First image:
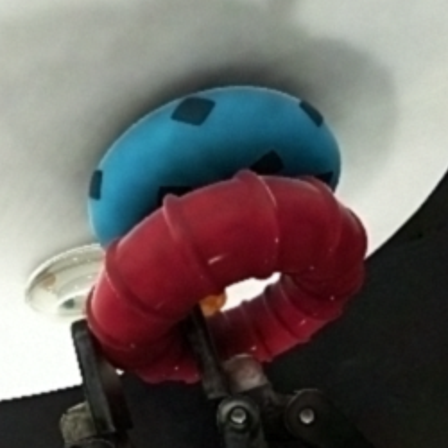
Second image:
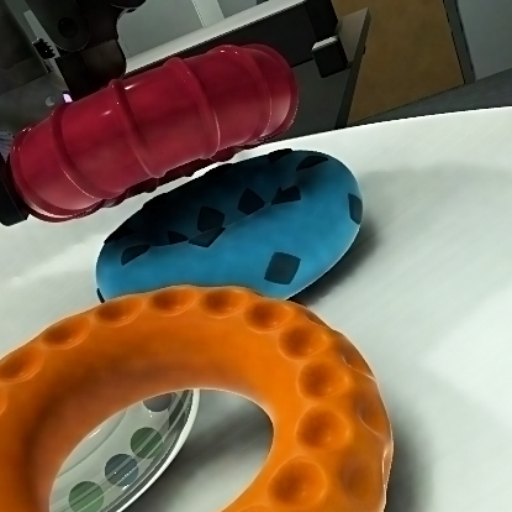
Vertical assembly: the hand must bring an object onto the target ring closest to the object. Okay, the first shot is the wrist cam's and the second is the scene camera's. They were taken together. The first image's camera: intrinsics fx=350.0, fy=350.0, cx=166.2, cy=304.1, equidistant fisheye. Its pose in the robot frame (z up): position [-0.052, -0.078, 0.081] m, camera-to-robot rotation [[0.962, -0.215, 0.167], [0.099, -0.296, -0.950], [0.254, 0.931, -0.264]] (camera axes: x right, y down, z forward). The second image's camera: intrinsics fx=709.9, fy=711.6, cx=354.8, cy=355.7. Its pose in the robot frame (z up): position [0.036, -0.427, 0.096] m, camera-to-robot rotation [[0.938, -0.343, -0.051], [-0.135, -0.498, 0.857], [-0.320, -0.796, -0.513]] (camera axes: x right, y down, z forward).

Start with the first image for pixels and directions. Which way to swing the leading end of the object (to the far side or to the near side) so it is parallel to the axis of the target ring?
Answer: near side

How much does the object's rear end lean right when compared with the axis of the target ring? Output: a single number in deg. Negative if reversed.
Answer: 4

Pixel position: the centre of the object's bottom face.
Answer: [221, 266]

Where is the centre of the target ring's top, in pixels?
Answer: [232, 230]

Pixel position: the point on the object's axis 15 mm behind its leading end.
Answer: [235, 301]

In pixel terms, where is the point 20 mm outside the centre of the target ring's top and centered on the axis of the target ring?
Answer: [250, 281]

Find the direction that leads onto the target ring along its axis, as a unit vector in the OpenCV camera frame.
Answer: [-0.25, -0.93, 0.26]

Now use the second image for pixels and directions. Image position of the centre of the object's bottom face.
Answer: [177, 177]

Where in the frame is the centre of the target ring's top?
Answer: [212, 196]

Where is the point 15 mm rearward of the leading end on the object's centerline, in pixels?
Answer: [157, 132]

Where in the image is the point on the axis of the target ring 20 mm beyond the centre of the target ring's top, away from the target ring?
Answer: [186, 140]

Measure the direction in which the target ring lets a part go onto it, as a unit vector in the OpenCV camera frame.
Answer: [0.32, 0.80, 0.51]

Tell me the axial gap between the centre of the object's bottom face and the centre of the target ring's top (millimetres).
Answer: 11.2 mm

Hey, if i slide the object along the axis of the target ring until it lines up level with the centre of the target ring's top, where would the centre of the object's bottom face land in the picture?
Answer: [192, 207]

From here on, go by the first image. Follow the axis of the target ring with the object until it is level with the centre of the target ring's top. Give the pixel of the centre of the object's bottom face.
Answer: [211, 239]
